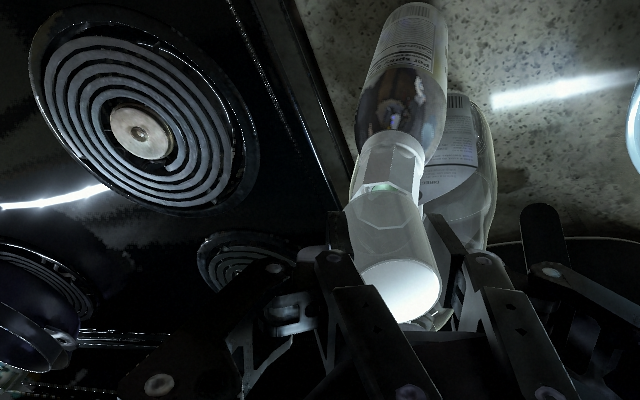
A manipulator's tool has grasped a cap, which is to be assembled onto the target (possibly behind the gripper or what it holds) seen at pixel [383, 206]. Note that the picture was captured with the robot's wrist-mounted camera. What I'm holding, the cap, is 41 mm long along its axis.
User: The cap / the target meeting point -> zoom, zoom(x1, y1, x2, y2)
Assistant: zoom(240, 140, 440, 340)
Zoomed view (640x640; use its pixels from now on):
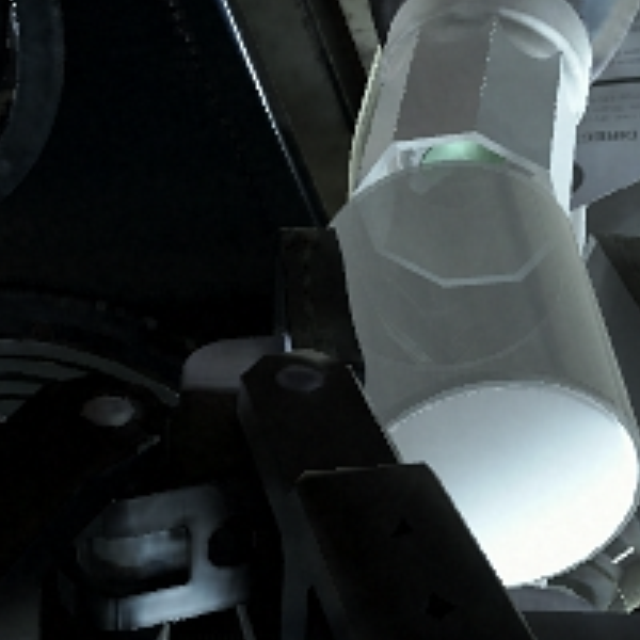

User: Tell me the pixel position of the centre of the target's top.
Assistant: x=458, y=213

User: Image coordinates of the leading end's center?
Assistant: x=445, y=271

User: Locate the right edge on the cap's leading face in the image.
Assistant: x=574, y=276

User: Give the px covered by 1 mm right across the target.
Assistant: 7.2

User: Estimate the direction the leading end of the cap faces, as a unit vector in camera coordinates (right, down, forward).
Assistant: [-0.02, -0.55, 0.84]

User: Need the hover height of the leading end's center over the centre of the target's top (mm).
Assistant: 10.0 mm

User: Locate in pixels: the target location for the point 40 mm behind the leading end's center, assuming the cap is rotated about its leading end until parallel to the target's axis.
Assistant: x=401, y=517

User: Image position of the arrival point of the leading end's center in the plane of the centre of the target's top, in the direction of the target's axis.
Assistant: x=454, y=221

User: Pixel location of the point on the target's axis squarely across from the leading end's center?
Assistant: x=449, y=263

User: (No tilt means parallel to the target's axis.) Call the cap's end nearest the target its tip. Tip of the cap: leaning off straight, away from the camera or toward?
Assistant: Away

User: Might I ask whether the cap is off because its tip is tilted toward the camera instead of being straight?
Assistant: No

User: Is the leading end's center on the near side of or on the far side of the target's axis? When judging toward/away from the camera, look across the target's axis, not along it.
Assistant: Far side

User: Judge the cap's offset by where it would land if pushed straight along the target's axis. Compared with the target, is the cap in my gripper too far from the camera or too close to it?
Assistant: It's too far from the camera.

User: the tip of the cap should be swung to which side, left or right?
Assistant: right

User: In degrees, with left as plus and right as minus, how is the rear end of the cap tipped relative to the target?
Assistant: -14°
